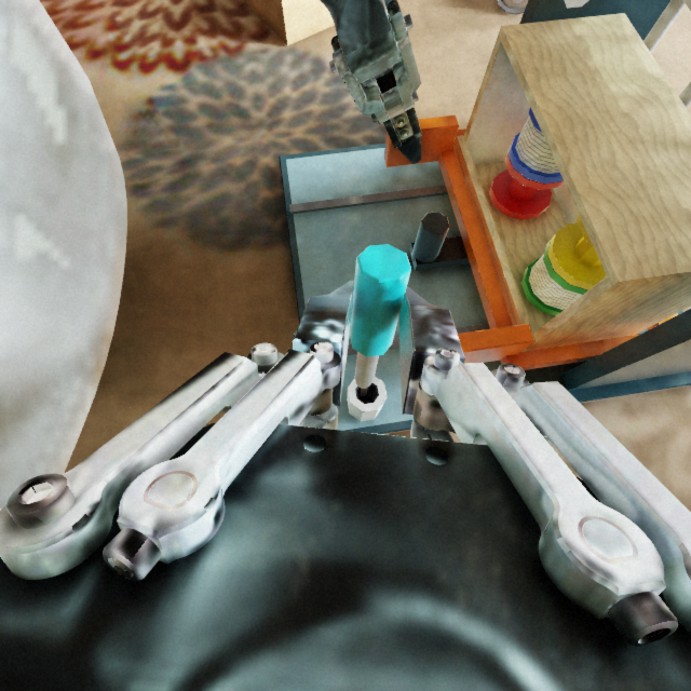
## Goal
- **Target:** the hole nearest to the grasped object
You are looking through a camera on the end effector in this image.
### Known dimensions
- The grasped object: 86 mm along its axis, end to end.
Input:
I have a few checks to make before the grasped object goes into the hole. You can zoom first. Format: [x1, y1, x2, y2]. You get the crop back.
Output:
[300, 340, 410, 450]
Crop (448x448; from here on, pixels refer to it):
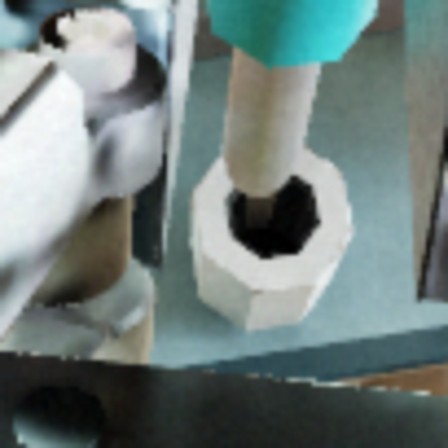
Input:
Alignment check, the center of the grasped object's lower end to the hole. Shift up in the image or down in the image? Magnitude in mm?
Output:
2.2 mm up
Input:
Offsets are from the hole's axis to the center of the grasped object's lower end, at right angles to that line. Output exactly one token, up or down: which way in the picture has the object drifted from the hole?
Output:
down
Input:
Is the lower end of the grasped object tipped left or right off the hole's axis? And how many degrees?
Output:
2° left
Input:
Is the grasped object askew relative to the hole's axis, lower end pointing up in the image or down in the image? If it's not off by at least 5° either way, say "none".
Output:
down
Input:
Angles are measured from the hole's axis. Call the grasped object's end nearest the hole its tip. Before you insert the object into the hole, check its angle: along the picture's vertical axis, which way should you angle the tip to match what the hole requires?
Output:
Up
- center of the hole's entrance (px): [272, 212]
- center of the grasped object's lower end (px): [256, 180]
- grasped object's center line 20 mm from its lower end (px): [269, 99]
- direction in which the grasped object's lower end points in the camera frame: [-0.04, 0.55, 0.83]
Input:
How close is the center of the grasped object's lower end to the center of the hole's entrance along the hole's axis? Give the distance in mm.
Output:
Hard to tell from nearly end-on: probably 8 to 32 mm. A look from the side would help.
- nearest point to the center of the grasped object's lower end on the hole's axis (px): [283, 163]
